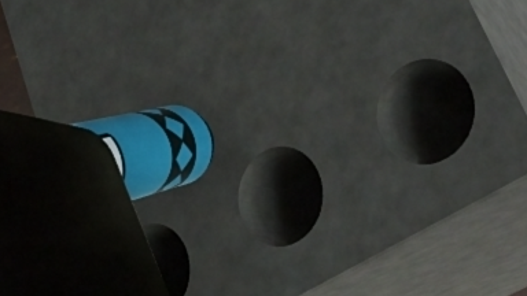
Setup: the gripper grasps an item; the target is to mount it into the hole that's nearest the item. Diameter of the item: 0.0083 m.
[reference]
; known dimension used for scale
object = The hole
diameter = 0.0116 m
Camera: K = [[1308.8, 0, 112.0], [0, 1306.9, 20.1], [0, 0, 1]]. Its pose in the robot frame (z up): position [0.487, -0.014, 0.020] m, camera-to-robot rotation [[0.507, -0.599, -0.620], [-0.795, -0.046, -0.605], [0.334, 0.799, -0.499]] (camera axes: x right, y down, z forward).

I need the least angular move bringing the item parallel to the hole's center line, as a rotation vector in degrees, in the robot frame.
[-16, 4, 0]
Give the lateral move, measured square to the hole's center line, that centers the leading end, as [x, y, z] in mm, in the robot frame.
[-2.1, 0.5, 3.5]
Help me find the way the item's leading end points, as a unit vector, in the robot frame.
[-0.25, -0.93, -0.28]
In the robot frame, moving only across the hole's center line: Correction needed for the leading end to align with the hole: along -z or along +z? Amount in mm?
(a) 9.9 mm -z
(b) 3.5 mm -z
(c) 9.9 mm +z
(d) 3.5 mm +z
d
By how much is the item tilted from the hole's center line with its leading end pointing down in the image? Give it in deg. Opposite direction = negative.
-12
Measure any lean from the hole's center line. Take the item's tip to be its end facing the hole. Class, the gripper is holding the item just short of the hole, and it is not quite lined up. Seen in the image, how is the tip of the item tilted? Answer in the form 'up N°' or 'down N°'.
up 12°
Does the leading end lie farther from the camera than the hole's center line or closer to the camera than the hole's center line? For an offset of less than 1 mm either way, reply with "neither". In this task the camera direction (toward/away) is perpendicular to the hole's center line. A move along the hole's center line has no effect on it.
neither
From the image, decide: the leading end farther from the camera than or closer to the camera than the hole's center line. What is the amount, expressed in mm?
Farther, 0.6 mm
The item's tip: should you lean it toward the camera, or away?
toward
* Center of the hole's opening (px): (279, 196)
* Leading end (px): (190, 141)
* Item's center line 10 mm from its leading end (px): (143, 153)
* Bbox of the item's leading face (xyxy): [160, 108, 220, 175]
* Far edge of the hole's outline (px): (239, 188)
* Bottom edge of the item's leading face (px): (187, 174)
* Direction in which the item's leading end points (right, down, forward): [0.52, -0.04, 0.86]
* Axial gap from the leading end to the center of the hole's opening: 17.8 mm
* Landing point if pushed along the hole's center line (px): (281, 160)
